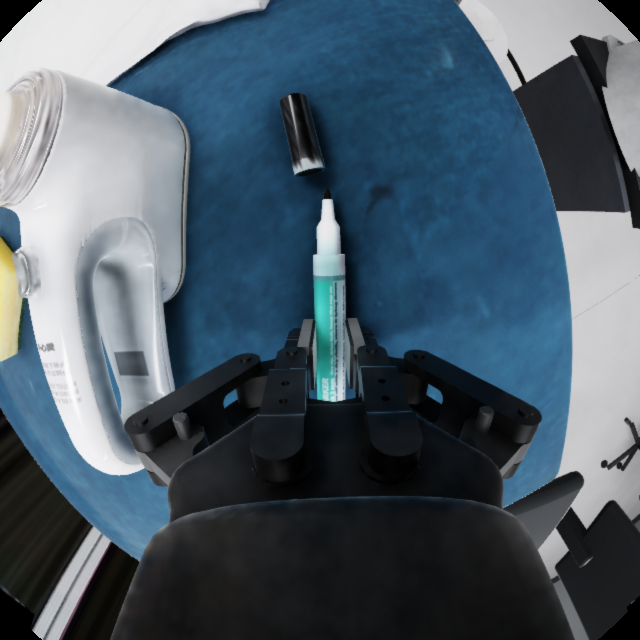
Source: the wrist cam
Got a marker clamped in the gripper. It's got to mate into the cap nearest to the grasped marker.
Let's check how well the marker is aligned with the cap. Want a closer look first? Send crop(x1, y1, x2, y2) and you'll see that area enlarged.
crop(270, 160, 380, 270)
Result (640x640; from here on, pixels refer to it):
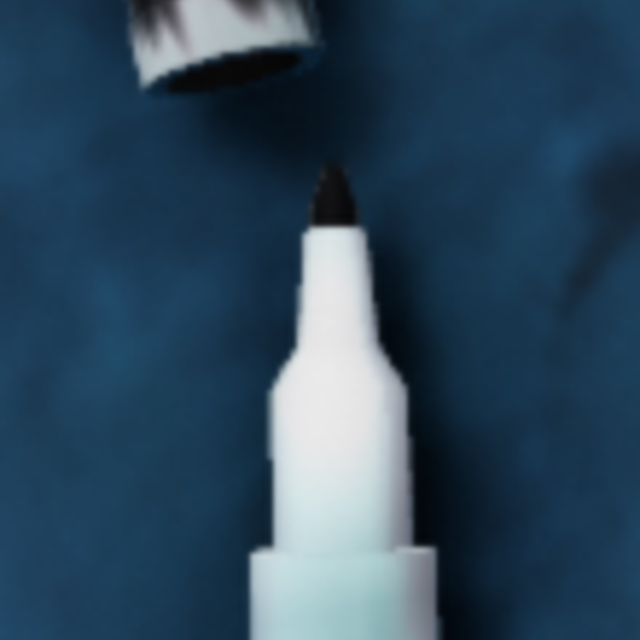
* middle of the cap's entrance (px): (234,72)
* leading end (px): (333,165)
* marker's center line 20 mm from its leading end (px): (338,389)
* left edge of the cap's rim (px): (164,88)
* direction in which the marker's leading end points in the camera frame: [-0.03, -0.97, -0.25]
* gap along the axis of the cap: 10.1 mm
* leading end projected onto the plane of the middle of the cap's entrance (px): (308,57)
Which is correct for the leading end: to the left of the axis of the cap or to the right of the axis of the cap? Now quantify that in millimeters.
right, 6.5 mm
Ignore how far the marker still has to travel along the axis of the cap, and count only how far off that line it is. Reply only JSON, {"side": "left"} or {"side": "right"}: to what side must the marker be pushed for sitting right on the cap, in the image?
{"side": "left"}
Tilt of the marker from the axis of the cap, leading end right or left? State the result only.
right
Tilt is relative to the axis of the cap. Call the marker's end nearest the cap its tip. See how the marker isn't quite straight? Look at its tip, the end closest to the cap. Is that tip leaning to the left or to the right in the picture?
Right
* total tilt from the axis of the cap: 11.0°
